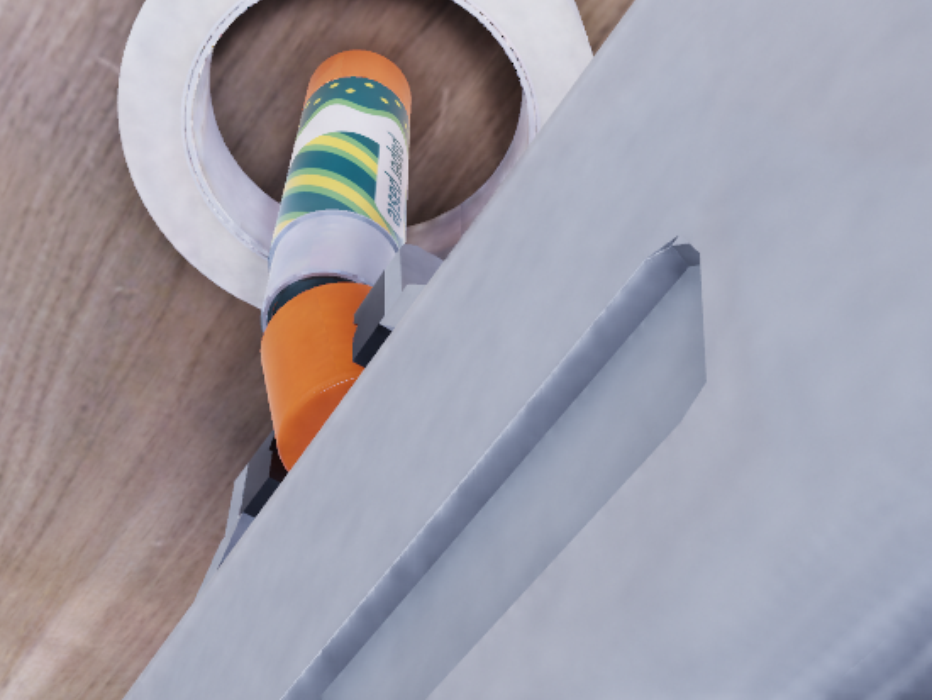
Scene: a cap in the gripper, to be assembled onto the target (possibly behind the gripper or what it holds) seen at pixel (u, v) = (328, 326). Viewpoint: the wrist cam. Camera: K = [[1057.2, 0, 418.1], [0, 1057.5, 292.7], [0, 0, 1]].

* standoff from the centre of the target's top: 5.8 mm
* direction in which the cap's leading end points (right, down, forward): [-0.23, -0.57, 0.79]
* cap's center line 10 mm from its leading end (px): [346, 381]
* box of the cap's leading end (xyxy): [260, 281, 410, 402]
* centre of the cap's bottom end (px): [336, 344]
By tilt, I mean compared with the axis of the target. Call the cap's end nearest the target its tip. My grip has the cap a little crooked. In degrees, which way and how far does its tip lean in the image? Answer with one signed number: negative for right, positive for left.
14°
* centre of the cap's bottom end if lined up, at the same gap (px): [325, 346]
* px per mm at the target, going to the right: 5.6
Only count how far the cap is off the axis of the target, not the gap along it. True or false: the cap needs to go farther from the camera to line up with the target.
True
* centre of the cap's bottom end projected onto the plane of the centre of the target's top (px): [339, 324]
